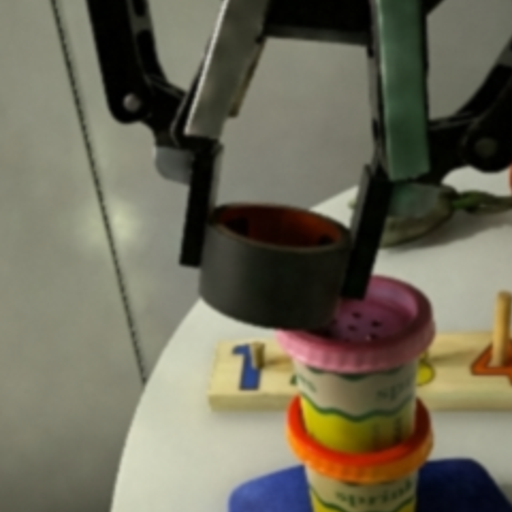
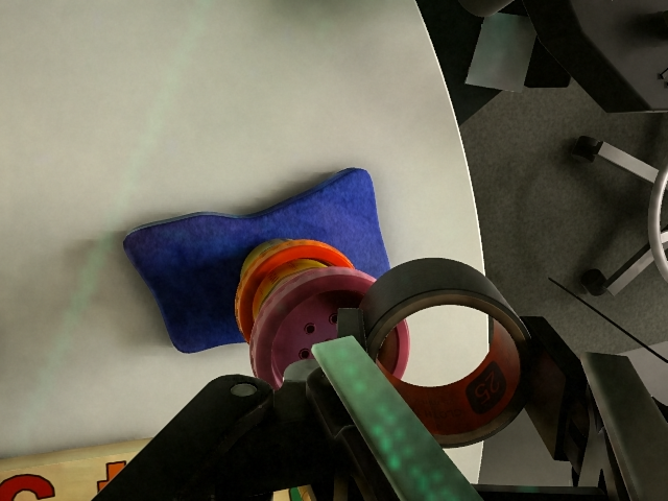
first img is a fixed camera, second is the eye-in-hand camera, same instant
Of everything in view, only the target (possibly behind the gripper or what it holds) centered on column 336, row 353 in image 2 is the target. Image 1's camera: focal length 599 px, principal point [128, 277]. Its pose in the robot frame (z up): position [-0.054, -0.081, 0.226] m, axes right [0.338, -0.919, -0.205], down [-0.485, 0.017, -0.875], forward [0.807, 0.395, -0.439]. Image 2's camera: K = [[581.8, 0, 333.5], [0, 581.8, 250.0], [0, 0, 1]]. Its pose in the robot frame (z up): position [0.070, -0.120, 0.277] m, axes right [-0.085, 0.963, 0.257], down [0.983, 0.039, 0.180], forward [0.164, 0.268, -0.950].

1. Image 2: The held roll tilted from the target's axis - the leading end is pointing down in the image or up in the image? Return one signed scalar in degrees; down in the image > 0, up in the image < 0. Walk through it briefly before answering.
Leading end at [431, 330]
20 mm back along its center line: [443, 361]
If it were straight, that would be at [462, 353]
The difference has a component of 7.0 px down in the image
At about 3.55 px/mm, that's 7.0 / 3.55 = 2.0 mm
Its back end leans asin(2.0 / 20) = 6° that way, so its leading end points up in the image
Final answer: -6
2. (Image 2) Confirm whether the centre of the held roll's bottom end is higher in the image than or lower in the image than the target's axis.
Higher
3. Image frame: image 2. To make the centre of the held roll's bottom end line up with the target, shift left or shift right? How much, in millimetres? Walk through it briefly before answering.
Leading end at [431, 330], target at [336, 353]
Gap along the axis ≈ 10.4 mm
Pushed straight on, it lands at [417, 320]
Its miss has a component of 81.6 px right
Scale that way ≈ 3.04 px/mm
Offset = 81.6 / 3.04 = 26.8 mm
Final answer: 26.8 mm left
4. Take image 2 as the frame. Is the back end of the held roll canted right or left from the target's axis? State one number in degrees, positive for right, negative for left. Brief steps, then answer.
Leading end at [431, 330]
20 mm back along its center line: [443, 361]
If it were straight, that would be at [462, 353]
The difference has a component of 17.4 px left
At about 3.44 px/mm, that's 17.4 / 3.44 = 5.1 mm
Its back end leans asin(5.1 / 20) = 15° that way, so its leading end points right
Final answer: -15
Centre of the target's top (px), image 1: [351, 306]
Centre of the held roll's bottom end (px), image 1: [265, 296]
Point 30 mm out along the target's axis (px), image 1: [347, 225]
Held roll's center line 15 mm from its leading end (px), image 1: [273, 255]
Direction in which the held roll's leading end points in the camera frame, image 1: [-0.07, 0.90, 0.42]
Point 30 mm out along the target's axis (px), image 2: [366, 393]
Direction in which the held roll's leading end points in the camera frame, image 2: [0.00, -0.28, 0.96]
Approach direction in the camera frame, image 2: [-0.26, -0.18, 0.95]
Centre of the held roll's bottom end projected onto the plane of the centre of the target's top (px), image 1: [268, 322]
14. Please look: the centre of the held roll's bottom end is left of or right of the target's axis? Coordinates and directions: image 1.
Left
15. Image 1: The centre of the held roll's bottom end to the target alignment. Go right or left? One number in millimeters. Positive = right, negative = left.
+27.2
